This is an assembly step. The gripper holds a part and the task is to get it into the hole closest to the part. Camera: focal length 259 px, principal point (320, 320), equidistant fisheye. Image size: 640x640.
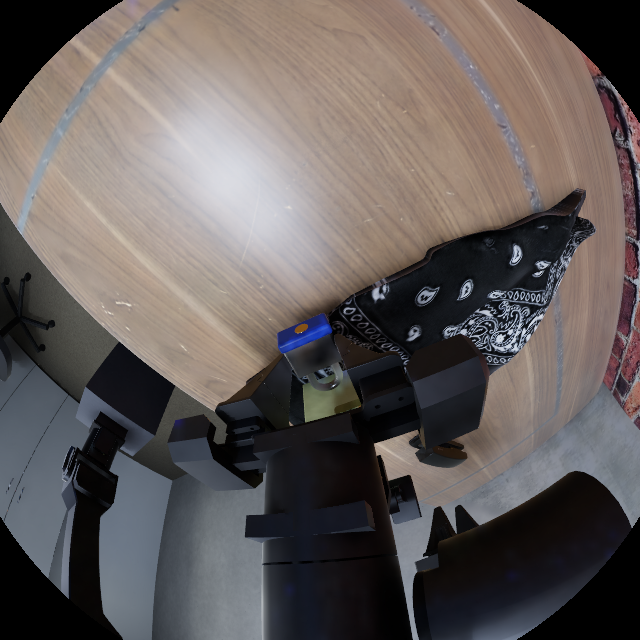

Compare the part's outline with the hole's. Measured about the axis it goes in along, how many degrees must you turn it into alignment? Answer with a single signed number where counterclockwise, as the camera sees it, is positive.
-6 degrees
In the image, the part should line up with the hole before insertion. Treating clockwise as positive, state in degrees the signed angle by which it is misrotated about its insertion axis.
-6°
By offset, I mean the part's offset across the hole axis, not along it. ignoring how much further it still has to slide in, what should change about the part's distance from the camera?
make it closer
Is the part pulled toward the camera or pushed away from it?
pushed
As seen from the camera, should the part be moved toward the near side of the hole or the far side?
near
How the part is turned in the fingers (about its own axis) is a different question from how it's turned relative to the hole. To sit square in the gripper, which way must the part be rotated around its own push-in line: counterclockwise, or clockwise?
It must be rotated clockwise, by 8 degrees.
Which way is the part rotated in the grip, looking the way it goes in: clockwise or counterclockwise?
counterclockwise
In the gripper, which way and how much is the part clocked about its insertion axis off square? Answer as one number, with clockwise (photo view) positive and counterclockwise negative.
-8°
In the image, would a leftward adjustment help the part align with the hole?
No
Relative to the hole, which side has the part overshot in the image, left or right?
Left
